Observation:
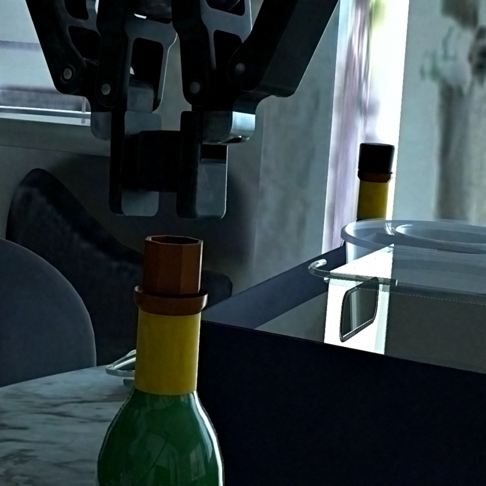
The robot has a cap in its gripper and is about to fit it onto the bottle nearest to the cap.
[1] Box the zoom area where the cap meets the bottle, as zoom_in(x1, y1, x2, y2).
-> zoom_in(90, 90, 290, 290)
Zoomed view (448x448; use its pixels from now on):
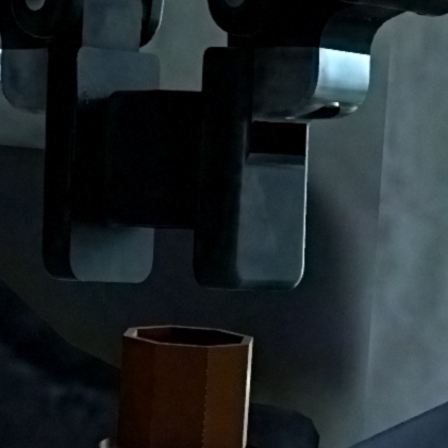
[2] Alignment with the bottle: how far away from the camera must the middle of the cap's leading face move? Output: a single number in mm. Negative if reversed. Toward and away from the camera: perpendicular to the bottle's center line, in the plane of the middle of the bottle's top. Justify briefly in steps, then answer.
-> Leading end at x=182, y=228, bottle at x=188, y=336
Gap along the axis ≈ 17.8 mm
Pushed straight on, it lands at x=176, y=337
Its miss has a component of 2.5 px nearer to the camera
Scale that way ≈ 0.95 px/mm
Offset = 2.5 / 0.95 = 2.6 mm
Answer: +2.6
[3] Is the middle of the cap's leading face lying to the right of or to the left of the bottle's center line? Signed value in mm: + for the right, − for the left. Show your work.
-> Leading end at x=182, y=228, bottle at x=188, y=336
Gap along the axis ≈ 17.8 mm
Pushed straight on, it lands at x=176, y=337
Its miss has a component of 11.9 px to the left
Scale that way ≈ 6.17 px/mm
Offset = 11.9 / 6.17 = 1.9 mm
Answer: -1.9
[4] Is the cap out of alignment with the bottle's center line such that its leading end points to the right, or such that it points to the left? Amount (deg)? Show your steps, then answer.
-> Leading end at x=182, y=228
20 mm back along its center line: x=187, y=104
If it were straight, that would be at x=190, y=104
The difference has a component of 2.4 px to the left
At about 6.25 px/mm, that's 2.4 / 6.25 = 0.4 mm
Its top leans asin(0.4 / 20) = 1° that way, so its leading end points to the right
Answer: 1 degree right
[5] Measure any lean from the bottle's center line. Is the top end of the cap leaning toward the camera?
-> No
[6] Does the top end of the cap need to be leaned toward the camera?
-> Yes
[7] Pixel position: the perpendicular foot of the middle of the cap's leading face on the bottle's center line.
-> x=194, y=227
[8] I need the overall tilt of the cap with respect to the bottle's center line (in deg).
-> 8
